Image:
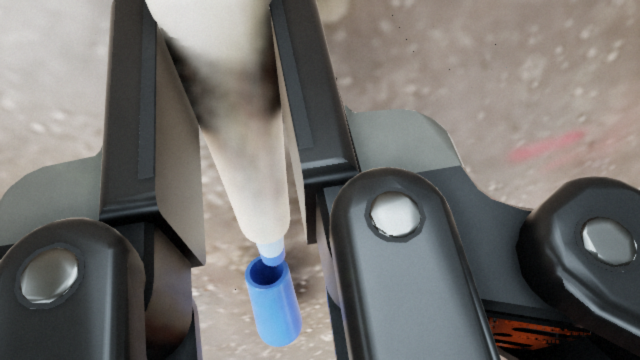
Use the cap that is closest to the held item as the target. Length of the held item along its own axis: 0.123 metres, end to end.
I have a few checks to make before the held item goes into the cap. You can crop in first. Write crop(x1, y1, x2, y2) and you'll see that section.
crop(200, 200, 330, 330)
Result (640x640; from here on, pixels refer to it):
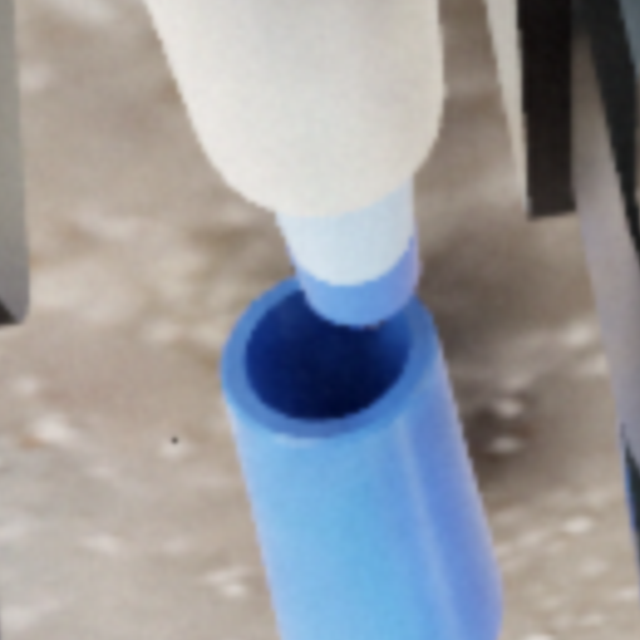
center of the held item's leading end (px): (371, 317)
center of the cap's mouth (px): (327, 349)
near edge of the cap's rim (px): (343, 418)
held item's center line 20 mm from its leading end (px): (337, 173)
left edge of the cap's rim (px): (244, 371)
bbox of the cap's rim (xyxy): [245, 281, 410, 421]
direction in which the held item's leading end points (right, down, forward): [0.01, 0.59, 0.80]
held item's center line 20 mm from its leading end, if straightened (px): (326, 115)
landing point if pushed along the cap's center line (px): (375, 337)
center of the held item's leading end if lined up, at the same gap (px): (322, 329)
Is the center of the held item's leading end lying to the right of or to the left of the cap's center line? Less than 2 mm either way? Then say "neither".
right
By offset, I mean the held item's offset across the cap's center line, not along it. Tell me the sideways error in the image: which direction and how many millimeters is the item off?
Right, 3.3 mm
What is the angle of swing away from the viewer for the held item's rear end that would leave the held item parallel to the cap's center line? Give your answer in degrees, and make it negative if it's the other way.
13
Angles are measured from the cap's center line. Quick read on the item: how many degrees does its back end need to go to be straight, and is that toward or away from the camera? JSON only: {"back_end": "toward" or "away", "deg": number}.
{"back_end": "away", "deg": 13}
